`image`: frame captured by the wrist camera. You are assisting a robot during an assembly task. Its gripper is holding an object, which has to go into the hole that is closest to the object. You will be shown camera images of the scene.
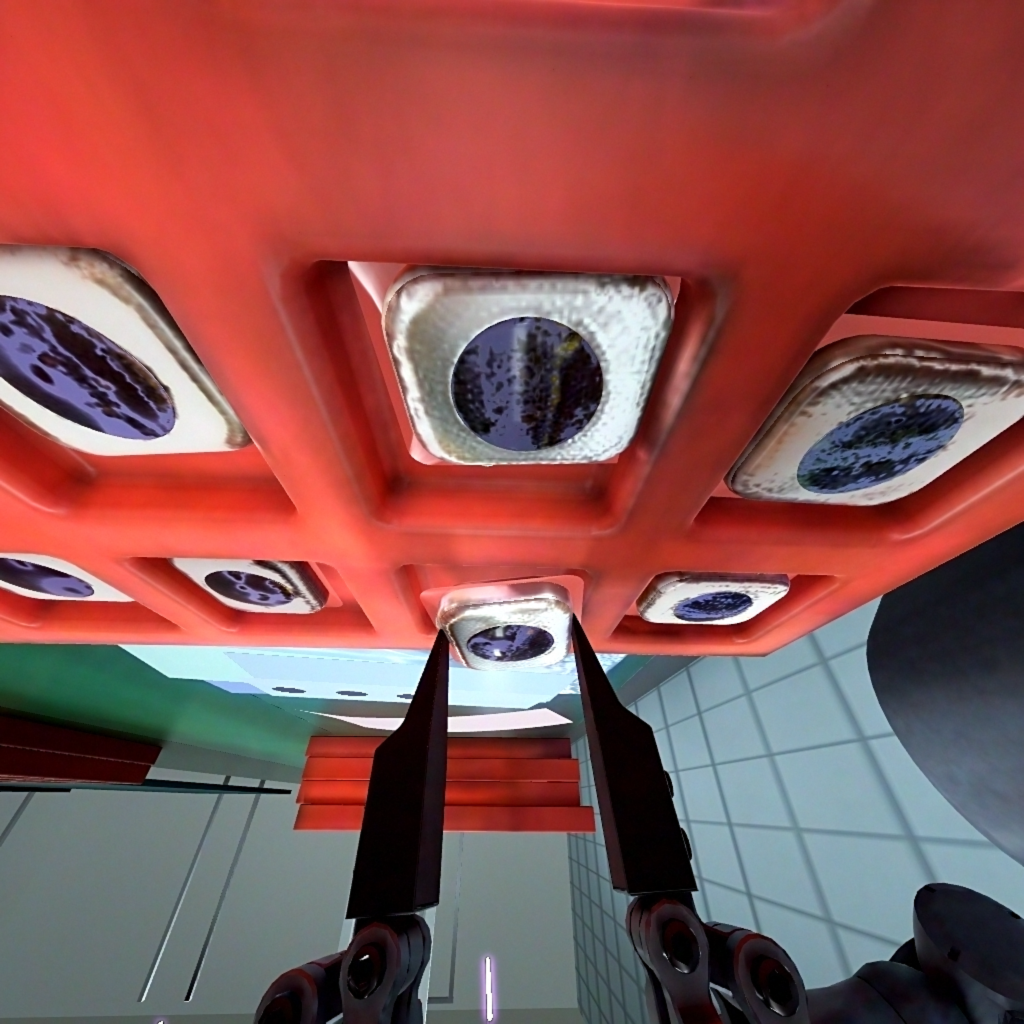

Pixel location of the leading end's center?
(509, 614)

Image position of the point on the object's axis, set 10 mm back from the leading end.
(510, 644)

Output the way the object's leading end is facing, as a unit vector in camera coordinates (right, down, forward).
[-0.05, -0.73, 0.68]

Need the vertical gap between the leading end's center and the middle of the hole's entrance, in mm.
6 mm

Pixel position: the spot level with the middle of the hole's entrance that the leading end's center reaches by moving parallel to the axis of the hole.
(509, 598)

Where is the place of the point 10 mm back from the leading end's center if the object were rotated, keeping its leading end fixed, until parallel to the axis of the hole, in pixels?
(508, 645)

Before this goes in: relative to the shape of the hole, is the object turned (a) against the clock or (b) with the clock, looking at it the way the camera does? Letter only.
a

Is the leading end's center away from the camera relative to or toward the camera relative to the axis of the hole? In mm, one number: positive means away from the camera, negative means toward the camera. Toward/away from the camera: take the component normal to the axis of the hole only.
-9

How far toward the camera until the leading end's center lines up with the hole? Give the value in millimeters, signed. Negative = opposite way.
-9

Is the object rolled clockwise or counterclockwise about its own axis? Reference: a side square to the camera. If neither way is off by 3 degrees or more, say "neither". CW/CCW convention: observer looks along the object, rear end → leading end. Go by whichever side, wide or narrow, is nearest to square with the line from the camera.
Counterclockwise

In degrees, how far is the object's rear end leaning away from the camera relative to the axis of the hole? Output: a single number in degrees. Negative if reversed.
-5

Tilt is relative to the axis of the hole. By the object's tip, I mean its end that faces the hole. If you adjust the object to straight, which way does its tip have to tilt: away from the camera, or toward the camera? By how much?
Toward the camera, 5 degrees

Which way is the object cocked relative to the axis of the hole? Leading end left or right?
Left

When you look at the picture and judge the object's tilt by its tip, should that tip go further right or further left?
The tip should go further right.

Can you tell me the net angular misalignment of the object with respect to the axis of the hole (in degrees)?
6 degrees
